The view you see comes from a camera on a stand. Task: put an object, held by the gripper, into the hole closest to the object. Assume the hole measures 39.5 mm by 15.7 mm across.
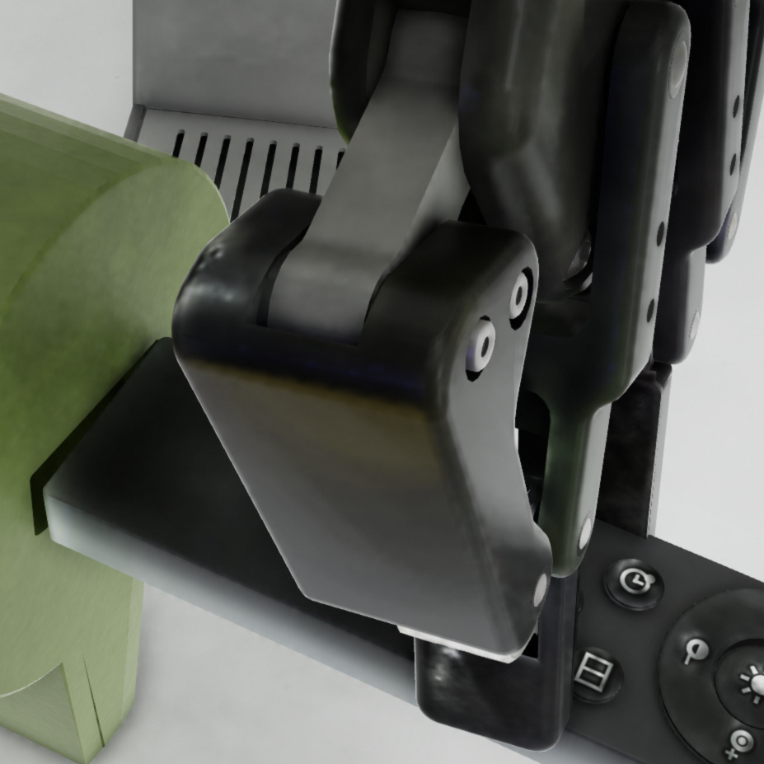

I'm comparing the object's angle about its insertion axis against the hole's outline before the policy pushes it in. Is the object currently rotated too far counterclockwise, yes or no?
Yes.
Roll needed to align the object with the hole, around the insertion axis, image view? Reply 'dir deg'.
cw 7
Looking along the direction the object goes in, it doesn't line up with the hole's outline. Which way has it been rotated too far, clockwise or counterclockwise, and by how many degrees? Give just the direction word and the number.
counterclockwise 7
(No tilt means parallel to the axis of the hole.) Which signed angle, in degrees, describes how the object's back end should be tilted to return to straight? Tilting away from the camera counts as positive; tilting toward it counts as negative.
-2°
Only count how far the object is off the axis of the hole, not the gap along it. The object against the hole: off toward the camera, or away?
toward the camera
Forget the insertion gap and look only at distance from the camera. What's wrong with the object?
Too close to the camera.
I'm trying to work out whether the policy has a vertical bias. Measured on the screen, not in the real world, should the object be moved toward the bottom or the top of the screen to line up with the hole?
Bottom
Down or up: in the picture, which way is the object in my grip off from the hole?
up
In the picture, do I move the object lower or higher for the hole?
Move it lower in the picture.
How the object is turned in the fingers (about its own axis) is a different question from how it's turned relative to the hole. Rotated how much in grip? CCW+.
+10°
